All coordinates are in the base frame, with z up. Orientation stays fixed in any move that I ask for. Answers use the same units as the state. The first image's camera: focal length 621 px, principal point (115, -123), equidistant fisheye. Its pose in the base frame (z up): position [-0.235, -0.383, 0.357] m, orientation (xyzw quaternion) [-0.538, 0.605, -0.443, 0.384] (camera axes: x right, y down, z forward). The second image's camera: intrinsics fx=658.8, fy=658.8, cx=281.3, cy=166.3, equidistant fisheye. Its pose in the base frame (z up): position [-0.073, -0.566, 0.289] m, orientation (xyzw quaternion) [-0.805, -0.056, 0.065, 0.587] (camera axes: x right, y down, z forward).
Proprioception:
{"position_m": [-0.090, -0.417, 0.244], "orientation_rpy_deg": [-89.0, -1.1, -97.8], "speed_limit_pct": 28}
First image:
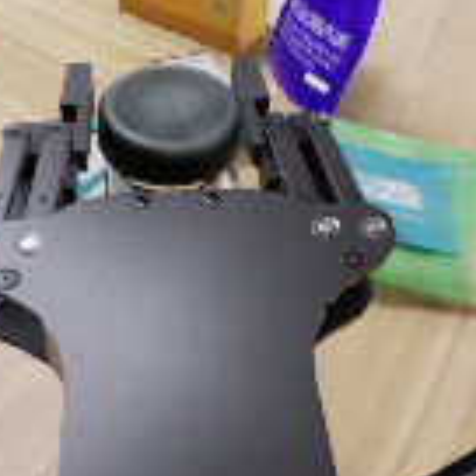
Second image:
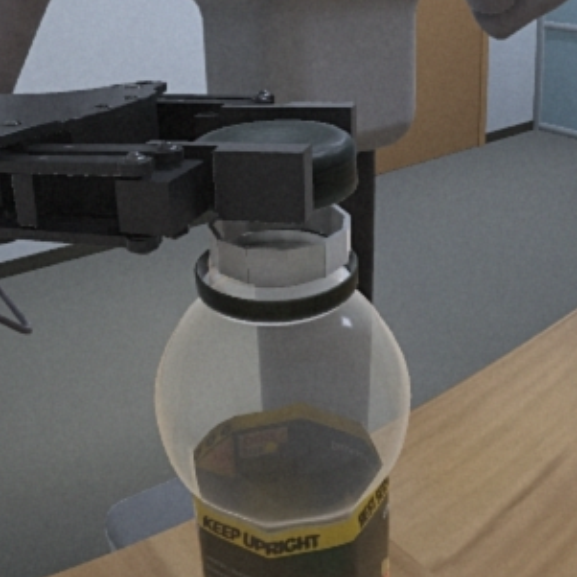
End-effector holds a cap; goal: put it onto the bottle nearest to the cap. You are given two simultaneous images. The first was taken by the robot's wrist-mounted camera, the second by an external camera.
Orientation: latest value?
[-89.0, -1.1, -97.8]
